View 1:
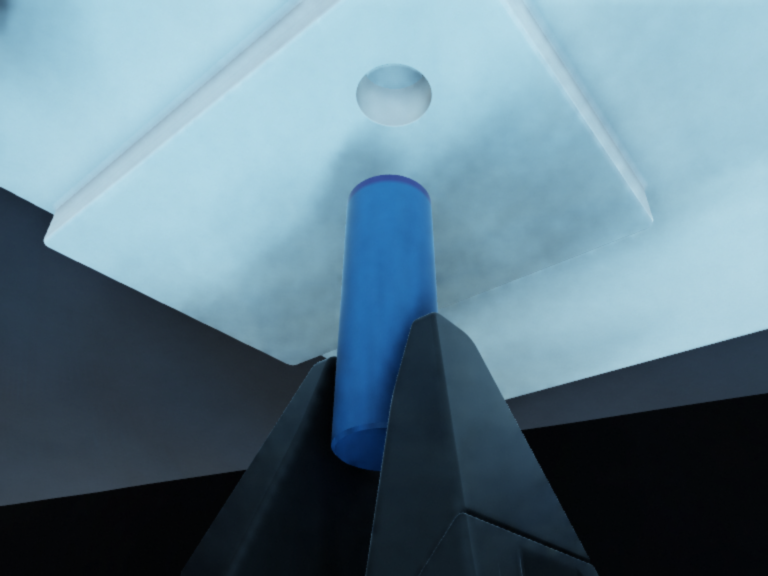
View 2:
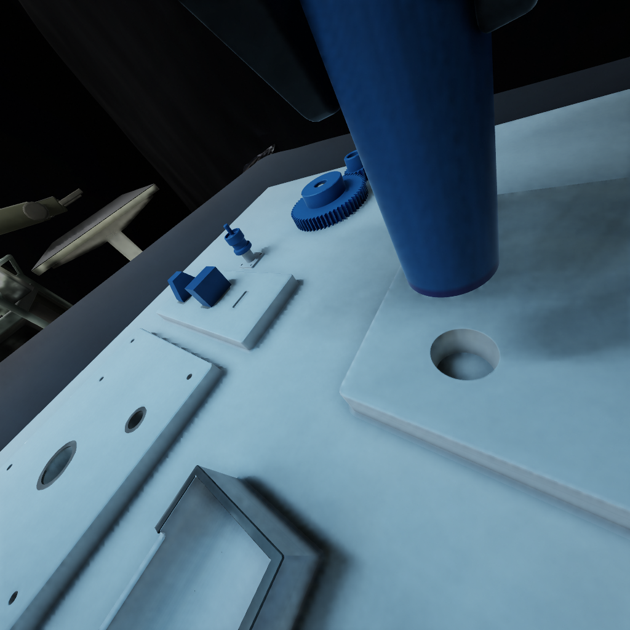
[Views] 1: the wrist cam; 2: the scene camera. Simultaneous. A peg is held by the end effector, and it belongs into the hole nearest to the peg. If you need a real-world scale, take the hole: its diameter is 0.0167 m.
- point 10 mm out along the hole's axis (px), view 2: [461, 331]
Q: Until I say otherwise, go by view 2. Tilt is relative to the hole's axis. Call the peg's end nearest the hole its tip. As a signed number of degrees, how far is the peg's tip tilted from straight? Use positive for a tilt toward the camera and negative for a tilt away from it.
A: -2.1°
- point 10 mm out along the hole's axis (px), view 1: [393, 127]
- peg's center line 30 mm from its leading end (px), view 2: [410, 89]
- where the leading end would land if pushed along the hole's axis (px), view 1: [391, 89]
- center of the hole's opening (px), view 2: [462, 352]
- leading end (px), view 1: [389, 205]
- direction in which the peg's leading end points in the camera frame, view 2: [0.49, 0.59, 0.64]
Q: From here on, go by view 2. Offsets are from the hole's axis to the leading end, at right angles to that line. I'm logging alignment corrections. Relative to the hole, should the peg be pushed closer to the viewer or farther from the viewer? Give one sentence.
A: It should be pushed farther from the viewer.
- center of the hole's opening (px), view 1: [393, 97]
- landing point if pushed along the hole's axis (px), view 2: [458, 357]
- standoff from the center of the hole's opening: 34 mm
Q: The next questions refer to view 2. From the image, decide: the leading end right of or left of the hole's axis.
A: left
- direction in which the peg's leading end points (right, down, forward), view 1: [0.01, -0.78, 0.62]
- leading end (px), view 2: [449, 267]
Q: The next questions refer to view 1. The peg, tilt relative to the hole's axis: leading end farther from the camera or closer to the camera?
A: farther
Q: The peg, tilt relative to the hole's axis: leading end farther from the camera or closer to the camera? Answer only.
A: farther
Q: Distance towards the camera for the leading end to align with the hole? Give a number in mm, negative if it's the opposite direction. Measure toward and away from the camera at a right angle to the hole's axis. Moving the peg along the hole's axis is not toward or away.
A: -2
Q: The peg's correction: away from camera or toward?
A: Away from the camera.
